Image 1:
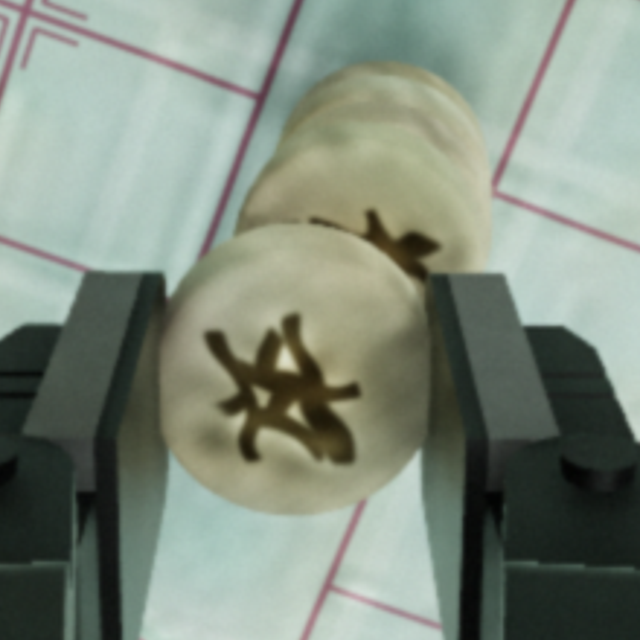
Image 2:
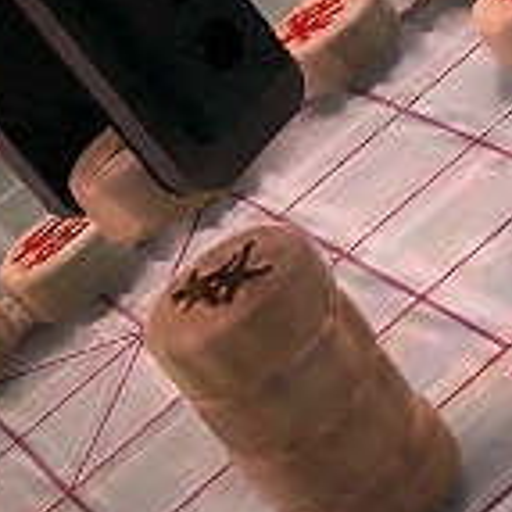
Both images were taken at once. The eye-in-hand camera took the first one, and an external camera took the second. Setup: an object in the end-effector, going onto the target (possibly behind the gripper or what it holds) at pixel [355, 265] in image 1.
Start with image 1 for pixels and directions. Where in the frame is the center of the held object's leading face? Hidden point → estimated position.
(295, 347)
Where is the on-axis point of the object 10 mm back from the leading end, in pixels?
(295, 392)
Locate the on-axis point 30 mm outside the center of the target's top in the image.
(331, 384)
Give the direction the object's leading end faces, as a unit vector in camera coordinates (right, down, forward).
[-0.04, -0.30, 0.95]
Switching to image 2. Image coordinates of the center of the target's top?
(217, 282)
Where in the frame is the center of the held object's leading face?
(191, 183)
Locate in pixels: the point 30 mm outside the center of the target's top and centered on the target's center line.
(82, 106)
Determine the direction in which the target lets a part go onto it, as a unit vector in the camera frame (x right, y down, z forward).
[0.56, 0.74, 0.37]
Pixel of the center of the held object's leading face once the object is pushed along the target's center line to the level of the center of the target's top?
(253, 264)
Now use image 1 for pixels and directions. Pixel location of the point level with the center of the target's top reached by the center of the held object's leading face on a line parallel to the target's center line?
(309, 295)
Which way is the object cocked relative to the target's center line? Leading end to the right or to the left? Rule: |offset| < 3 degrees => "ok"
Left
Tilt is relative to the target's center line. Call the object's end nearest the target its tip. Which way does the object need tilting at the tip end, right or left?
Right
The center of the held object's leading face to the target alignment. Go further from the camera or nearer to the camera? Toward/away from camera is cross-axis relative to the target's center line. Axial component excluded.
Nearer
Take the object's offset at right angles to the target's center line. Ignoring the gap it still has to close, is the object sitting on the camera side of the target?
No
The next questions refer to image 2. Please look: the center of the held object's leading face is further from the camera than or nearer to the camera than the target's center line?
Nearer
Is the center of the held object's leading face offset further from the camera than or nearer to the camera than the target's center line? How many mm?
2.5 mm nearer
